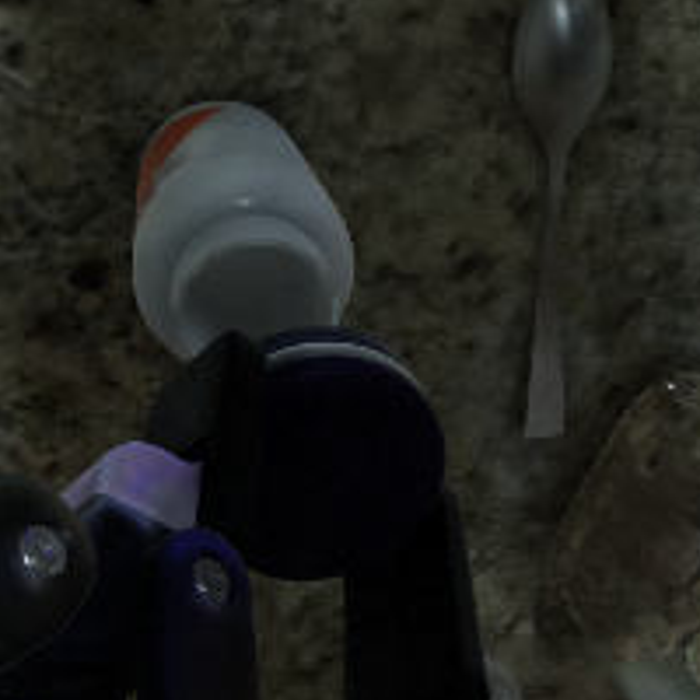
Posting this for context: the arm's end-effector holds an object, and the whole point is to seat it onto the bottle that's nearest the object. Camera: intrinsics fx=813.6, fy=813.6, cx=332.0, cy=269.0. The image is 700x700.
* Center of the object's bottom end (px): (309, 431)
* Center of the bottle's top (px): (257, 316)
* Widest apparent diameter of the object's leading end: 239 px
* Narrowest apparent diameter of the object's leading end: 198 px
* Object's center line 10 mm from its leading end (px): (320, 466)
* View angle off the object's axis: 35°
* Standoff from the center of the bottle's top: 34.4 mm
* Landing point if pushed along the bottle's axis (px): (280, 339)
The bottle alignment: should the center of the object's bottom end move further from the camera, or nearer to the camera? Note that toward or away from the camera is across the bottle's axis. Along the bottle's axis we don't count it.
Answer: Nearer
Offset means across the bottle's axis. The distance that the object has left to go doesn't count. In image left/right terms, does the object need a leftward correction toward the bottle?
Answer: Yes
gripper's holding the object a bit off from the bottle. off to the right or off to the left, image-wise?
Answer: to the right
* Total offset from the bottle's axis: 7.2 mm
